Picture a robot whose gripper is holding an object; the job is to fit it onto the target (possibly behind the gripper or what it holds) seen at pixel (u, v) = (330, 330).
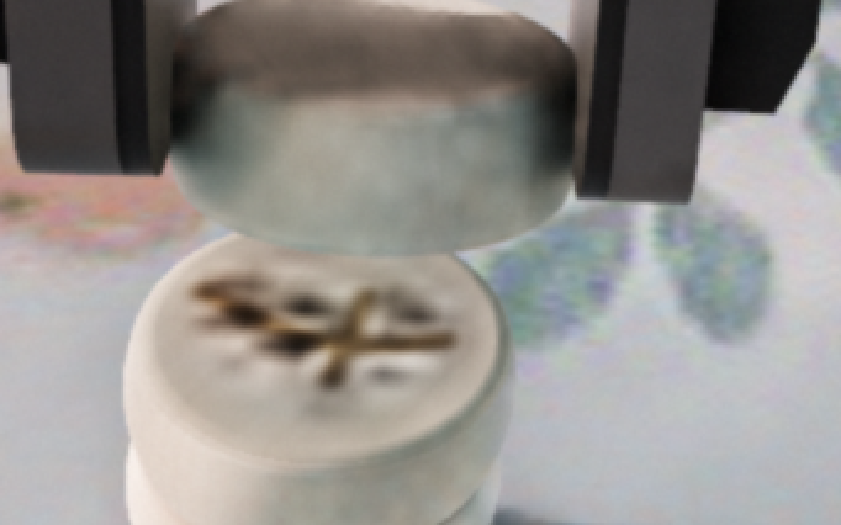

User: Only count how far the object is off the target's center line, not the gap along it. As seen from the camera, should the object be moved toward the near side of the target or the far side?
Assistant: near
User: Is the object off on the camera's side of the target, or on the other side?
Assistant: the other side
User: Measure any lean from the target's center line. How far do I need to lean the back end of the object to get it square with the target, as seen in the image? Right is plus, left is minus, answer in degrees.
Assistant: 2°
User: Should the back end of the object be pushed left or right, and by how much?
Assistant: Right, 2°
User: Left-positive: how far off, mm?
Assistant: -2 mm
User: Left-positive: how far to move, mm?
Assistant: 2 mm
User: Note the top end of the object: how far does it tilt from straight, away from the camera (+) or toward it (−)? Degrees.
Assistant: 19°
